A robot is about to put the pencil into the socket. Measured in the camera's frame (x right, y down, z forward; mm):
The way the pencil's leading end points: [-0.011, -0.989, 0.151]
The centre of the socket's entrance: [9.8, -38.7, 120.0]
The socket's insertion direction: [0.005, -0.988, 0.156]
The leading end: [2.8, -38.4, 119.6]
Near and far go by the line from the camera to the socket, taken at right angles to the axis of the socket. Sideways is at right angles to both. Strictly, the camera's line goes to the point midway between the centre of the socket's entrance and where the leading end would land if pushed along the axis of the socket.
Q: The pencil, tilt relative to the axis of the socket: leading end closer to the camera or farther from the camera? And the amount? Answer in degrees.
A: 0°
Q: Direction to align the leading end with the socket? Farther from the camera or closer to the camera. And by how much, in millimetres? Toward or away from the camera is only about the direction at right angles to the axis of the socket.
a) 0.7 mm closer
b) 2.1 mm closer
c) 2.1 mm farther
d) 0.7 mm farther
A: d
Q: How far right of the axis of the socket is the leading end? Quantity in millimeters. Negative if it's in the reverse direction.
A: -7.0
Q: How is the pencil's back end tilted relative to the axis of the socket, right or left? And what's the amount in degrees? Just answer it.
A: 1° right
